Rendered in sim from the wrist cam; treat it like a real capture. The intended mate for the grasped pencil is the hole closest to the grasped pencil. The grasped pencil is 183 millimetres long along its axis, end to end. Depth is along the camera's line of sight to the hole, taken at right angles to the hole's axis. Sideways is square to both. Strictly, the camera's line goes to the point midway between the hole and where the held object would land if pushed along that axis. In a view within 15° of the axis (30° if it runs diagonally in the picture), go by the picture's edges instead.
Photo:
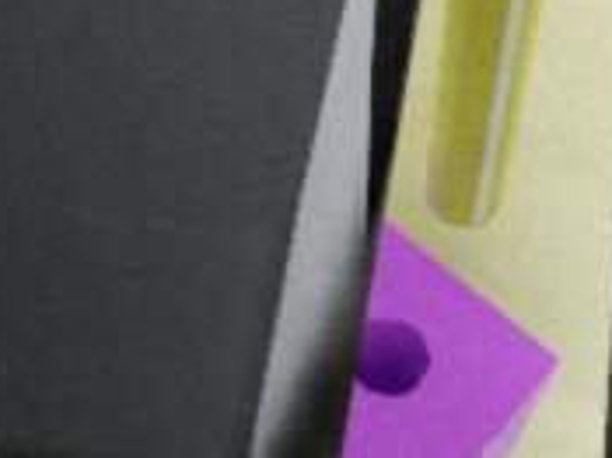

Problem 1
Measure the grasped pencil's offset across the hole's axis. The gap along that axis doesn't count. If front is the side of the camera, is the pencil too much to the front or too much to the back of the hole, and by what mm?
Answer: Too much to the back, 5.1 mm.
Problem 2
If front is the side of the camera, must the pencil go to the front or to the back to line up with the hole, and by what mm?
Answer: To the front, 5.1 mm.
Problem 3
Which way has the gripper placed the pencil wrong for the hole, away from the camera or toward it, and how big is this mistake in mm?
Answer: Away from the camera, 5.1 mm.
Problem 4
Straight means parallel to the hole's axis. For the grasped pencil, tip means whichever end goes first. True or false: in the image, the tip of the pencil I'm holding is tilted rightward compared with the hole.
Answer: True
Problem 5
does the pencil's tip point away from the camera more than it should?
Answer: yes
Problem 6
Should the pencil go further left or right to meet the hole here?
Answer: left
